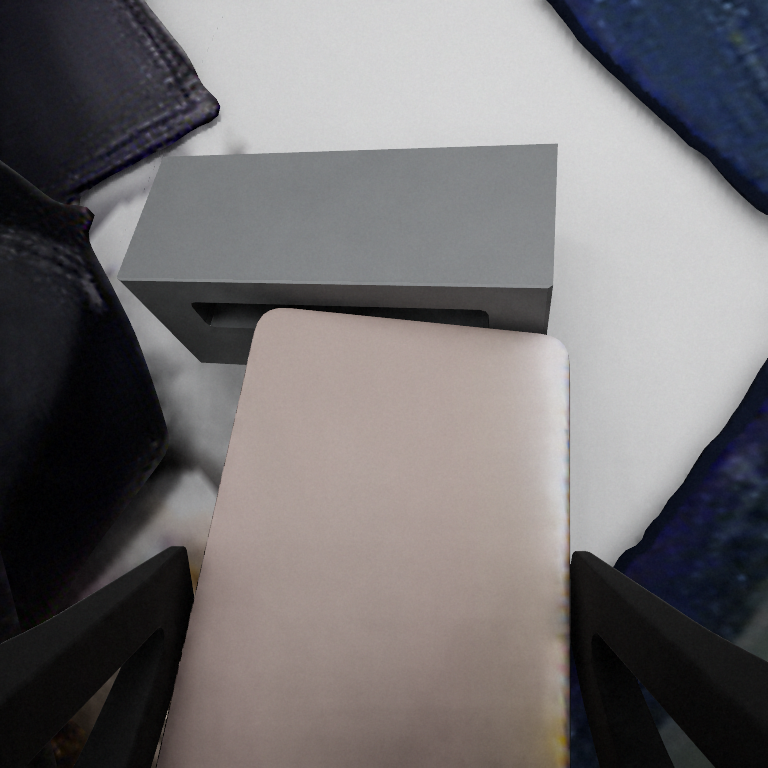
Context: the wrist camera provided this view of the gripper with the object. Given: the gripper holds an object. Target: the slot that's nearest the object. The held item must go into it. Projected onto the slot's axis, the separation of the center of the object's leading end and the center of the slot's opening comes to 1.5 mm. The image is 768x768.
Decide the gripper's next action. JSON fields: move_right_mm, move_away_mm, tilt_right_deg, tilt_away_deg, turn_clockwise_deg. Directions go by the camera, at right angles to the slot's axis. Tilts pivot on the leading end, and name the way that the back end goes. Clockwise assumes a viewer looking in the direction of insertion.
{"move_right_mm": -18.0, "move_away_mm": 4.9, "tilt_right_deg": -1, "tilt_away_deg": -1, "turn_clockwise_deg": -10}

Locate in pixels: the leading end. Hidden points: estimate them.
(412, 327)

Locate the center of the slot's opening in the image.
(335, 319)

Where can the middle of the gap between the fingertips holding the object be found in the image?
(379, 573)

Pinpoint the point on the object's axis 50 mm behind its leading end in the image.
(387, 551)

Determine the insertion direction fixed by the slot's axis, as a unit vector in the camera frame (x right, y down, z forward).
[0.14, -0.90, 0.40]

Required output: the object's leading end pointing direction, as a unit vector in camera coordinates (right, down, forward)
[0.12, -0.92, 0.38]

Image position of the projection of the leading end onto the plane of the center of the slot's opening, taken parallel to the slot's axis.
(413, 322)
